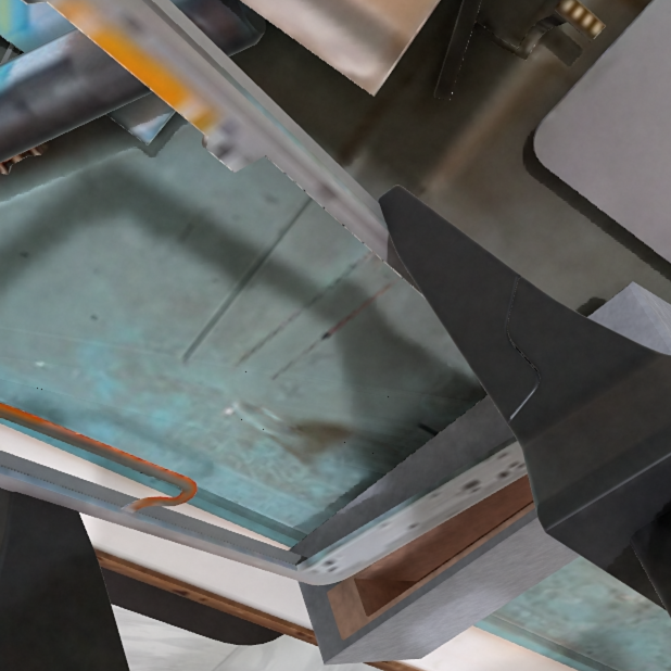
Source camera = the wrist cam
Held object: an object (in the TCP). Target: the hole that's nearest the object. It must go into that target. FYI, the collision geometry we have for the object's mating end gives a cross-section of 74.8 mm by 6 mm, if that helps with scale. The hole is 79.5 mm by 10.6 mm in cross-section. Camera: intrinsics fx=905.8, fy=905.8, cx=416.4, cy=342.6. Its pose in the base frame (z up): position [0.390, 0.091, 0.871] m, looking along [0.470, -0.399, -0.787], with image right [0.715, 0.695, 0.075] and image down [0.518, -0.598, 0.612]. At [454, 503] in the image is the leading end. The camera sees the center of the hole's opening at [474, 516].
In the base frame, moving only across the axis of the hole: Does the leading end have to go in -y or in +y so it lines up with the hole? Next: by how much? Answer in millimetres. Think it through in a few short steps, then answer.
Move down in the image ≈ 2.5 mm, along [0.32, -0.61, 0.72]
Move away from the camera ≈ 0.8 mm, along [-0.25, -0.79, -0.56]
y: 2.5 × -0.61 + 0.8 × -0.79 = -2.2 mm
Final answer: -y, 2.2 mm
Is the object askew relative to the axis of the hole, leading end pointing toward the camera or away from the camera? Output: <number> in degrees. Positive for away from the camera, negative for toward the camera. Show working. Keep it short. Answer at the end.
Leading end at [454, 503]
50 mm back along its center line: [327, 434]
If it were straight, that would be at [294, 479]
The difference has a component of 21.6 px toward the camera
At about 3.81 px/mm, that's 21.6 / 3.81 = 5.7 mm
Its tail end leans asin(5.7 / 50) = 7° that way, so its leading end points away from the camera
Final answer: 7
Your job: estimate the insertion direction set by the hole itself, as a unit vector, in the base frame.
[0.91, 0.00, -0.41]
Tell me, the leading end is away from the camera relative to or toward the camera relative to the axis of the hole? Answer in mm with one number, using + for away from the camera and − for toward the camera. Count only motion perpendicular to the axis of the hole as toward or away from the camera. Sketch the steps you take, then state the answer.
Leading end at [454, 503], hole at [474, 516]
Gap along the axis ≈ 9.5 mm
Pushed straight in, it lands at [478, 506]
Its miss has a component of 2.7 px toward the camera
Scale that way ≈ 3.51 px/mm
Offset = 2.7 / 3.51 = 0.8 mm
Final answer: -0.8
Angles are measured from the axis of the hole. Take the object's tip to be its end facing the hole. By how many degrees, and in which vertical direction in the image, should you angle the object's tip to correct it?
10° up
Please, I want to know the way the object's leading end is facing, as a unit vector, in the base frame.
[0.92, -0.20, -0.34]
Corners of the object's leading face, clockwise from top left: [332, 561], [578, 415], [589, 438], [338, 584]
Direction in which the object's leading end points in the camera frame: [0.50, 0.39, 0.78]
